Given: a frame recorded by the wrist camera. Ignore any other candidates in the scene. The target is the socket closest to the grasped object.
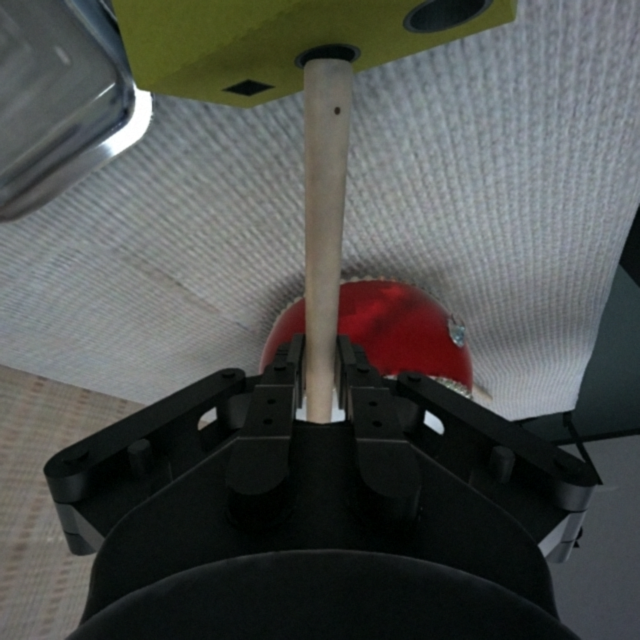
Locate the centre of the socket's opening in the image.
(327, 58)
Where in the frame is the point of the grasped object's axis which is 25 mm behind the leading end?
(326, 151)
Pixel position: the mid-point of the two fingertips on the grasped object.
(320, 356)
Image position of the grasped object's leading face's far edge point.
(329, 64)
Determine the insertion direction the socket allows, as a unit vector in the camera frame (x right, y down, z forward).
[-0.10, -0.91, -0.40]
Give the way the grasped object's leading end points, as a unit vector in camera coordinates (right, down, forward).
[0.02, -0.83, -0.55]
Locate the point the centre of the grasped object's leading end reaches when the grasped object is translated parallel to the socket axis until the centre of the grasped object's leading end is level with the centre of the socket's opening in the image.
(327, 47)
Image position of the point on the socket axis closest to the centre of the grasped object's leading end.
(328, 70)
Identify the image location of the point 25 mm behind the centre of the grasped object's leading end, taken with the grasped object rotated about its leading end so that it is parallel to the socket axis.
(335, 151)
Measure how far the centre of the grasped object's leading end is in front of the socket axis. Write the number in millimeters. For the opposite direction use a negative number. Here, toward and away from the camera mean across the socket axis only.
+9.1
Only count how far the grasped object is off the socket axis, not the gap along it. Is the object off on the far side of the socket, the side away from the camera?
No
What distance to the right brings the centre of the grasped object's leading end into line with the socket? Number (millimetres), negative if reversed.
-0.3
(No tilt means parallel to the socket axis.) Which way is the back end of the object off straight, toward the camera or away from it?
Away from the camera, by 9°.
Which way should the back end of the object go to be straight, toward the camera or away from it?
Toward the camera, by 9°.
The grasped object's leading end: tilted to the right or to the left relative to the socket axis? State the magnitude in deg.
7 degrees right
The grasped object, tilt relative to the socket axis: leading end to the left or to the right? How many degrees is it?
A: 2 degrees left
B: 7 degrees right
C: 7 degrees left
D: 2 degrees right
B
